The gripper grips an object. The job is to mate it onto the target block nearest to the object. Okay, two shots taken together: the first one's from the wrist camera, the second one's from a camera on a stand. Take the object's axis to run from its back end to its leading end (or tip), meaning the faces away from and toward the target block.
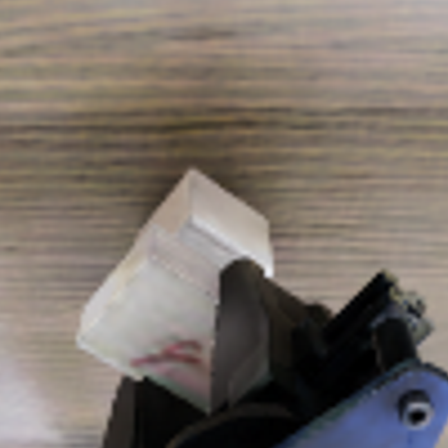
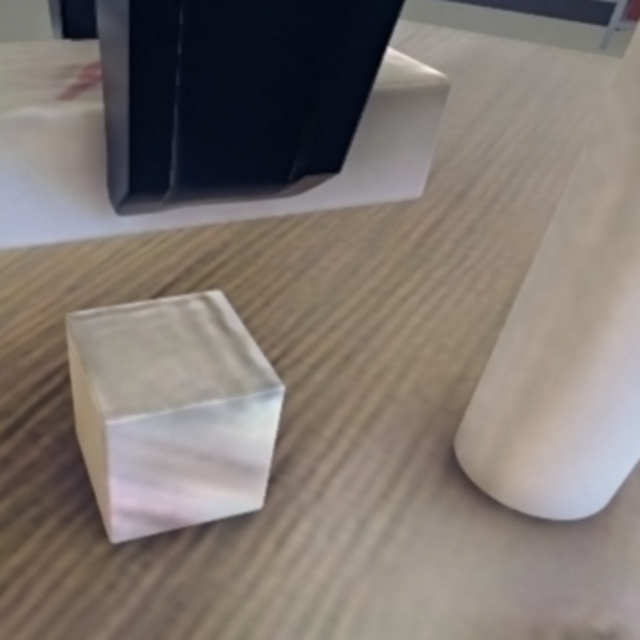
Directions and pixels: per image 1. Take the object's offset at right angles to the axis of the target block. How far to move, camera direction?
2 mm away from the camera.
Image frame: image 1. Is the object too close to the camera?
Yes.
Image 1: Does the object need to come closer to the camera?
No.
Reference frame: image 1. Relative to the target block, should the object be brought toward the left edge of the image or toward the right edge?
It should be brought toward the left edge.
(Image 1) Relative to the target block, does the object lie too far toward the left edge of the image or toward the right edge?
It lies too far toward the right edge.
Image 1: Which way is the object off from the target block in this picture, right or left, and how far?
Right, 5 mm
